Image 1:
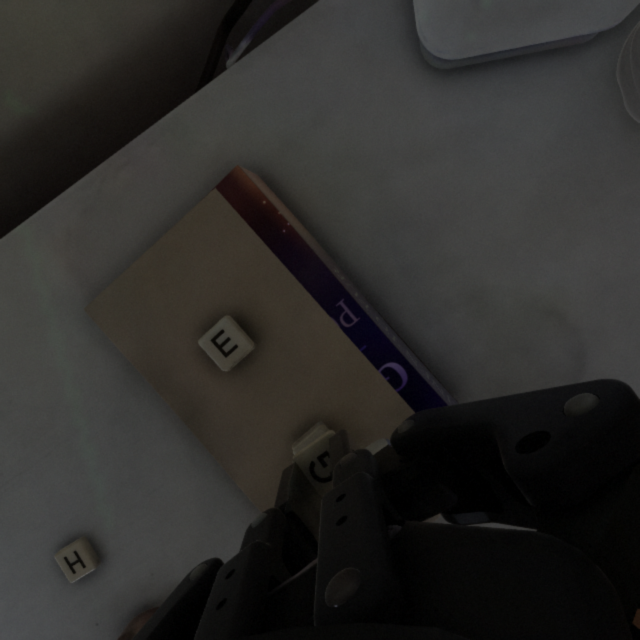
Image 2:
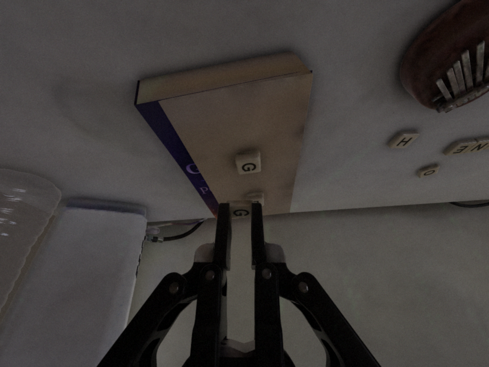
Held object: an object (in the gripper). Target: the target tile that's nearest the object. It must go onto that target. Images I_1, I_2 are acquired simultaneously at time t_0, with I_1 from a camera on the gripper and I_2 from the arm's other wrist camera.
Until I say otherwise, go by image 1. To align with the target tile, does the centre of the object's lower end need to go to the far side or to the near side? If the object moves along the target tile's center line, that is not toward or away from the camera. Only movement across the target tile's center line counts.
far side
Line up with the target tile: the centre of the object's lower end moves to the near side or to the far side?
far side
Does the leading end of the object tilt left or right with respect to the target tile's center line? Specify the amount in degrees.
4° left
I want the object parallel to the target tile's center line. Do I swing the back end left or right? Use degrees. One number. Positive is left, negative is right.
4
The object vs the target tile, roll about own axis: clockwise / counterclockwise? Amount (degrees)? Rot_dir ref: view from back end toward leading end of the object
6° clockwise
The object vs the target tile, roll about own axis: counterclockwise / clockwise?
clockwise
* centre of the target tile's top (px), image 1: (320,454)
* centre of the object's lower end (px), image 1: (326,462)
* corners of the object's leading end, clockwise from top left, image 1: (291,456), (331,427), (361,468), (320,497)
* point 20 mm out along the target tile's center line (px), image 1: (317,471)
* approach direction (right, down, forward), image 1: [0.07, -0.04, 1.00]
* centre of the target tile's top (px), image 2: (248,166)
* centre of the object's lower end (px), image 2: (240,206)
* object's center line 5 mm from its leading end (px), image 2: (240,212)
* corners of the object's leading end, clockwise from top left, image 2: (226,200), (253,199), (253,211), (229,212)
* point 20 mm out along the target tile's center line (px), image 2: (250,187)
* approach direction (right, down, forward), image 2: [-0.07, -0.84, 0.54]
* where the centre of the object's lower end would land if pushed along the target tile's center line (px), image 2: (238,171)
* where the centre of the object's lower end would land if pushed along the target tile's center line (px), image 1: (329,435)
